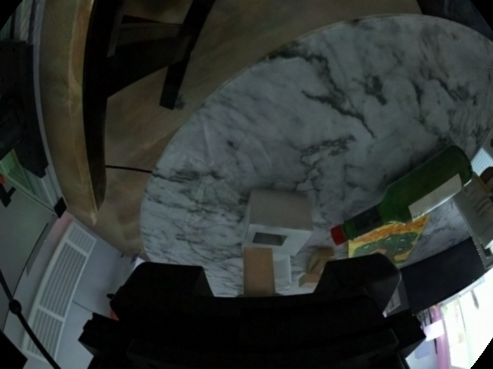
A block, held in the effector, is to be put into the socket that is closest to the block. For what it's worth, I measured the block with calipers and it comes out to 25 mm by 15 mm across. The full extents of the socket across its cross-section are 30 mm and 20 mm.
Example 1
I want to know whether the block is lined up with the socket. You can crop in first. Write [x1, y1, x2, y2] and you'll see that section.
[210, 220, 310, 320]
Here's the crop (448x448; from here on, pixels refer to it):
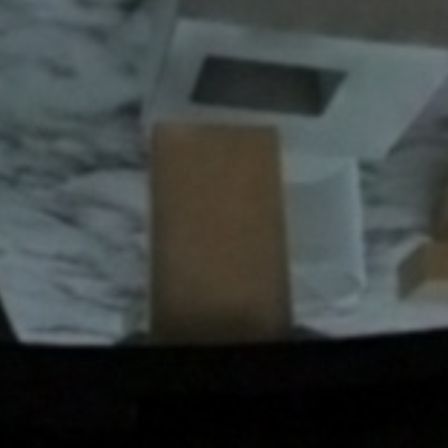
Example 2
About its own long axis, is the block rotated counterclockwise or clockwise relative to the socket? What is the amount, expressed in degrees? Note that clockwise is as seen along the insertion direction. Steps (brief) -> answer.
Across its leading end, its midline runs from (150, 138) to (273, 142)
Matched to the socket, that would run from (151, 135) to (272, 144)
So it's rolled about 5° counterclockwise
Final answer: 5° counterclockwise
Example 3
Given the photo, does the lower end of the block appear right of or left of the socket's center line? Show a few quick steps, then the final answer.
Leading end at (212, 140), socket at (266, 88)
Gap along the axis ≈ 12.6 mm
Pushed straight in, it lands at (214, 88)
Its miss has a component of 52.3 px left
Scale that way ≈ 4.75 px/mm
Offset = 52.3 / 4.75 = 11.0 mm
Final answer: Left
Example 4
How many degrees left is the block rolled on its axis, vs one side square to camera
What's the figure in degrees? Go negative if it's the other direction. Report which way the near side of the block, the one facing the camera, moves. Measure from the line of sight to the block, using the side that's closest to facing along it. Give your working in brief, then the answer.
Across its leading end, its midline runs from (150, 138) to (273, 142)
Square to the camera, that would run from (150, 142) to (274, 138)
So it's rolled about 8° right
Final answer: -8
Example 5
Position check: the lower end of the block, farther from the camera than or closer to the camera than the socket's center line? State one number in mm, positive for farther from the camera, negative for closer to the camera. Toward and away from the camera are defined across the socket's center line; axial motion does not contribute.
+0.4
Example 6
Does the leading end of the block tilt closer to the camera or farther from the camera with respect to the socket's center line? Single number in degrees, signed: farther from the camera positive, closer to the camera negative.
+2
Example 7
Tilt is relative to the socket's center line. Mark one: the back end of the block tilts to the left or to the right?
right
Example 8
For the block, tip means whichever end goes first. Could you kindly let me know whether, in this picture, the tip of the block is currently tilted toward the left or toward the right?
The tip is tilted toward the left.
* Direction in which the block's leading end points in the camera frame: [0.01, -0.65, 0.76]
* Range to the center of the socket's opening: 19.1 cm
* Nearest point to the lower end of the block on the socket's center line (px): (266, 140)
